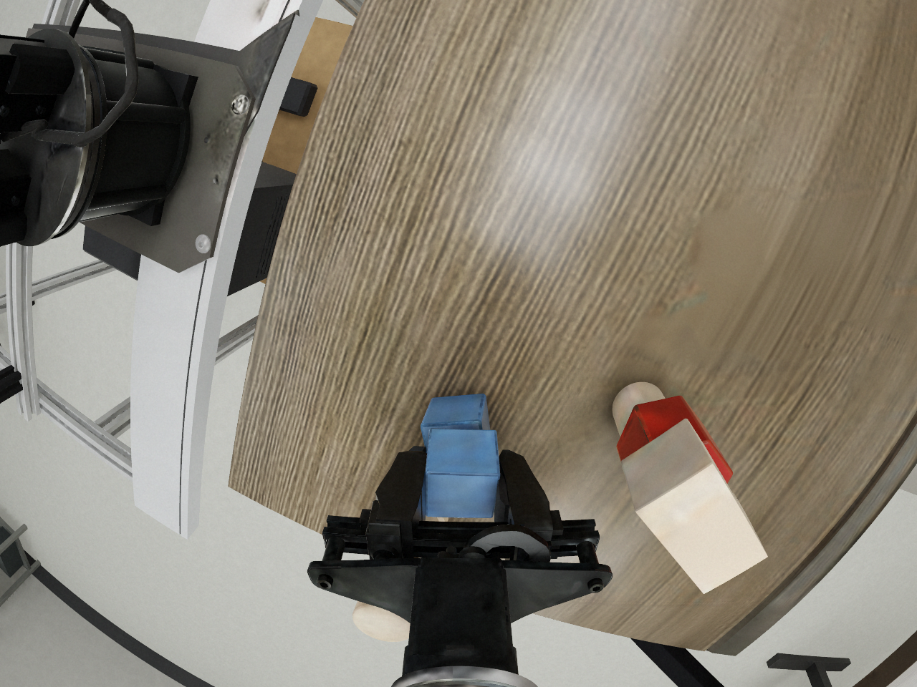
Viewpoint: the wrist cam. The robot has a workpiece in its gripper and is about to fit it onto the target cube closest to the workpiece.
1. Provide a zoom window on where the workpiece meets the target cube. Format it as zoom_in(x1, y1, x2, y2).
zoom_in(400, 380, 560, 540)
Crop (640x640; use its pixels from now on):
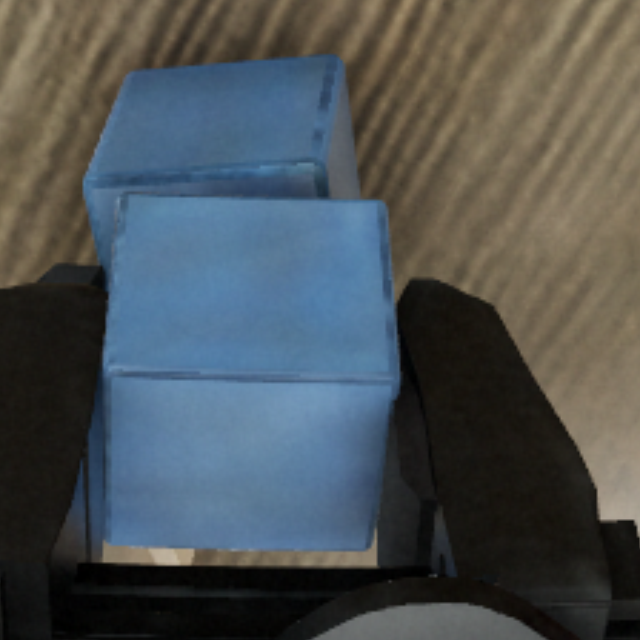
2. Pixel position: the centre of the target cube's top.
(219, 282)
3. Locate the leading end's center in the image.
(246, 288)
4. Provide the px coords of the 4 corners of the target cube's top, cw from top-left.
(76, 178), (324, 162), (355, 379), (123, 389)
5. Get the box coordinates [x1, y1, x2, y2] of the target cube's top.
[76, 162, 355, 389]
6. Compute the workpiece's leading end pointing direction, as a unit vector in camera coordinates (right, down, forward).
[0.01, -0.53, 0.85]
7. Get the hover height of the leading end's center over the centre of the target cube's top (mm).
7.1
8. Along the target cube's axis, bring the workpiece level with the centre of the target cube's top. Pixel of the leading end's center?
(253, 255)
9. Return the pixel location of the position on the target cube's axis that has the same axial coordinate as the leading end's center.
(210, 315)
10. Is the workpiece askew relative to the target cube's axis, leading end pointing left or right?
Left
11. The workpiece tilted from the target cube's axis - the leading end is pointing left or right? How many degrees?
9° left
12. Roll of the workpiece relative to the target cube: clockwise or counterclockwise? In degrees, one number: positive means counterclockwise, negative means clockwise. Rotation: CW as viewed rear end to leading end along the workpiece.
-12
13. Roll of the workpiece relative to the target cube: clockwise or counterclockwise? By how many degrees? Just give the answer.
12° clockwise
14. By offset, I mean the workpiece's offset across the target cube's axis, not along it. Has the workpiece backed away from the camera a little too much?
No
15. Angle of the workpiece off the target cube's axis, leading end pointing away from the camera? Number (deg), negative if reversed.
-10
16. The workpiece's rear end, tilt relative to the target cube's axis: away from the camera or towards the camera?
Away
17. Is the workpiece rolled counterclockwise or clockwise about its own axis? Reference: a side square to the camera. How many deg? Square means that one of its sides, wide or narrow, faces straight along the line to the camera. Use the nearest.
3° clockwise
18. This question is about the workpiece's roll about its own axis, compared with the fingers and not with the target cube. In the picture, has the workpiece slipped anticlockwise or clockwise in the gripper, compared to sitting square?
clockwise
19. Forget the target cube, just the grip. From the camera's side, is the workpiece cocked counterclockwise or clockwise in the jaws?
clockwise
